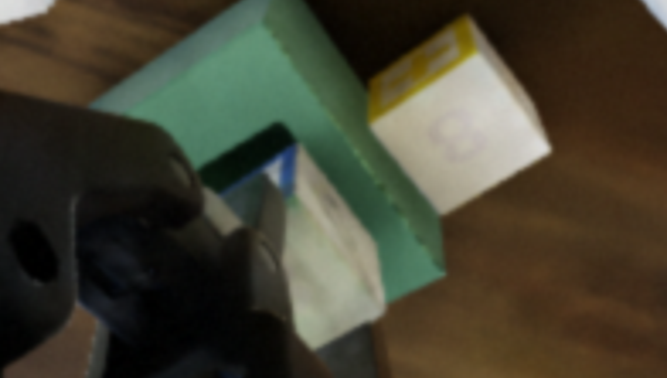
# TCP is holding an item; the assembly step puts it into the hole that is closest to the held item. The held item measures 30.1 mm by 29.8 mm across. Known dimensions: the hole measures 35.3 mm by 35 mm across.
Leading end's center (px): (283, 228)
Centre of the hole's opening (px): (262, 216)
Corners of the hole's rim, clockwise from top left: (155, 194), (280, 118), (369, 239), (245, 303)
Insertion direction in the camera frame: [0.15, -0.45, 0.88]
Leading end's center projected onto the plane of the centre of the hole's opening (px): (285, 221)

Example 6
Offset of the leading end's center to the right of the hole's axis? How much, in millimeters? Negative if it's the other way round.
+5.3

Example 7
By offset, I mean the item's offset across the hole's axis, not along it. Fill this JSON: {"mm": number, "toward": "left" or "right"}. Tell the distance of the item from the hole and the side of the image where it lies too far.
{"mm": 5.3, "toward": "right"}
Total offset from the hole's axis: 5.3 mm
